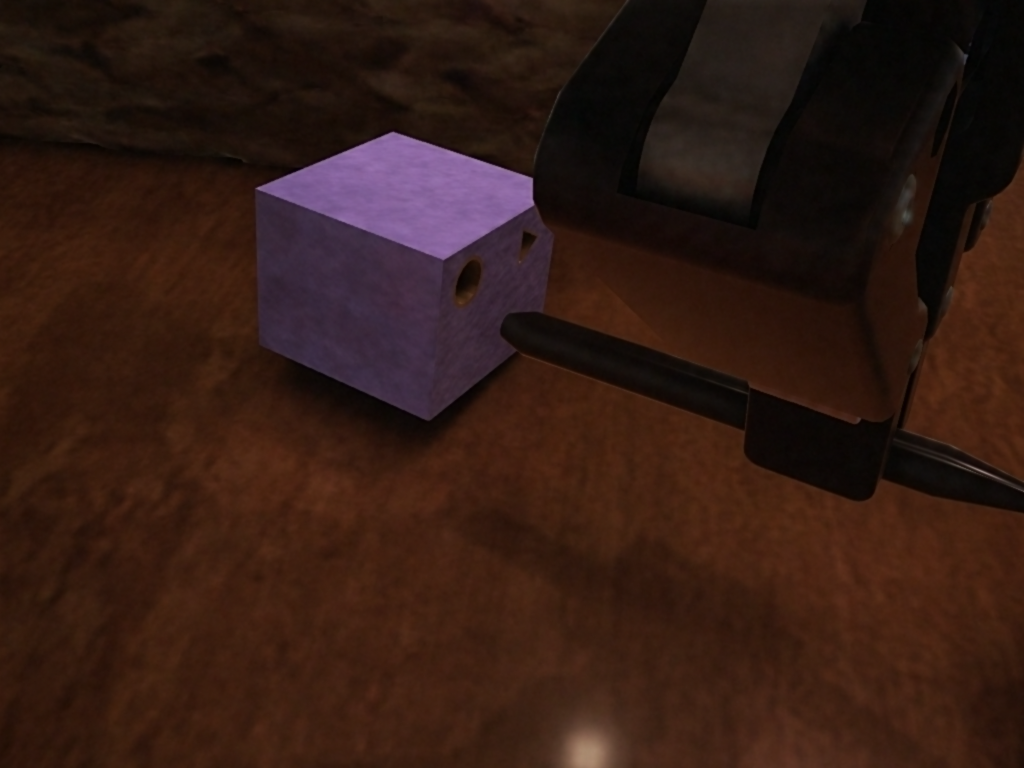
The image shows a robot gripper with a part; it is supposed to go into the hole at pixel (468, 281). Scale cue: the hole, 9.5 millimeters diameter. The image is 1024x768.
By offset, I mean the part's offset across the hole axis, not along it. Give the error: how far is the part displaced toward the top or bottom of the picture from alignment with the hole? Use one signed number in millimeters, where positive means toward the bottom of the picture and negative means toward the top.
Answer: +5.3 mm

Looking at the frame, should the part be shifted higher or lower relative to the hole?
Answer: Higher

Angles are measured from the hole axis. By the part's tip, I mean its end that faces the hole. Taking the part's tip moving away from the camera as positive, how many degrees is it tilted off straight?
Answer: 3°

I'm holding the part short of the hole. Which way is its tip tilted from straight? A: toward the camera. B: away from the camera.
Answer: B

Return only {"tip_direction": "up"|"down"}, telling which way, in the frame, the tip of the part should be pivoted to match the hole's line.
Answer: {"tip_direction": "up"}

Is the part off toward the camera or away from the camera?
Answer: toward the camera
